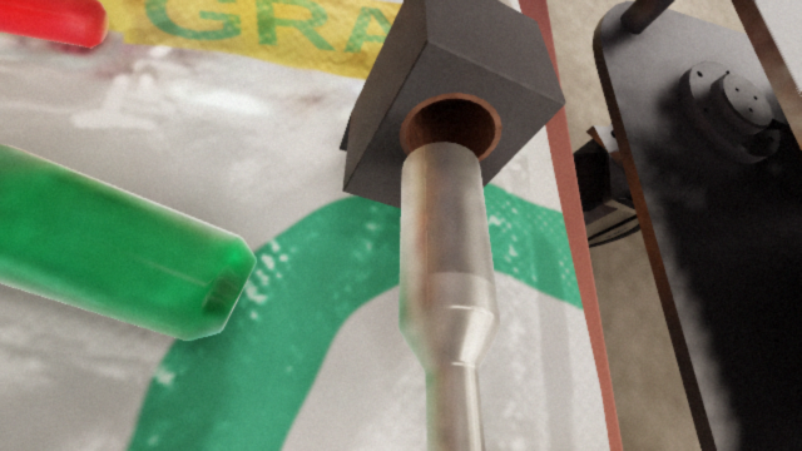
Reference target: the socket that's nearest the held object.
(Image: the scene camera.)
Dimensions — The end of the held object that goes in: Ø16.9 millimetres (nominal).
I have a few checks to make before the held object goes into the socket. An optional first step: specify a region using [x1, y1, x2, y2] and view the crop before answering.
[260, 0, 650, 390]
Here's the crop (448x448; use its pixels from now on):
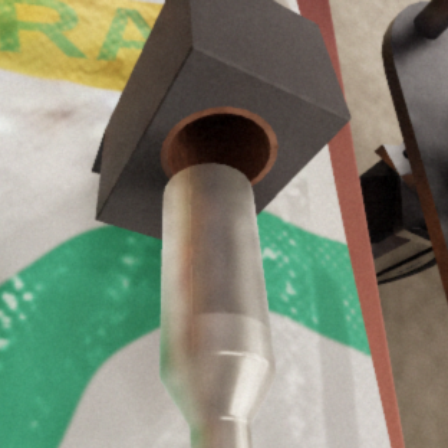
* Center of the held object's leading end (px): (207, 195)
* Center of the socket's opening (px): (218, 156)
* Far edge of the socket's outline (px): (220, 192)
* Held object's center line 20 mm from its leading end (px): (213, 283)
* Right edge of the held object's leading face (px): (252, 191)
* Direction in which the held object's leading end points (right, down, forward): [0.01, -0.80, 0.60]
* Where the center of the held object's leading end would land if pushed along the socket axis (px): (205, 162)
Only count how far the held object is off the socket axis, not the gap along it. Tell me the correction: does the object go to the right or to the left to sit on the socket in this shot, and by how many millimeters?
To the right, 3 millimeters
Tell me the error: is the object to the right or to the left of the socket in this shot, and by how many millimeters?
To the left, 3 millimeters
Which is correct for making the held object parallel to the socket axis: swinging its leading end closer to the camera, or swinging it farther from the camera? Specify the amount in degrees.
1° closer
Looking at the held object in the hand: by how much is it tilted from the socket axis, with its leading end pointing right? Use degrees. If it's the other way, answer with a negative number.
0
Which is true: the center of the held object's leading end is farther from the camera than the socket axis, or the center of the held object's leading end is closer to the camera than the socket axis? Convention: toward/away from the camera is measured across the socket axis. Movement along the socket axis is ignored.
Farther
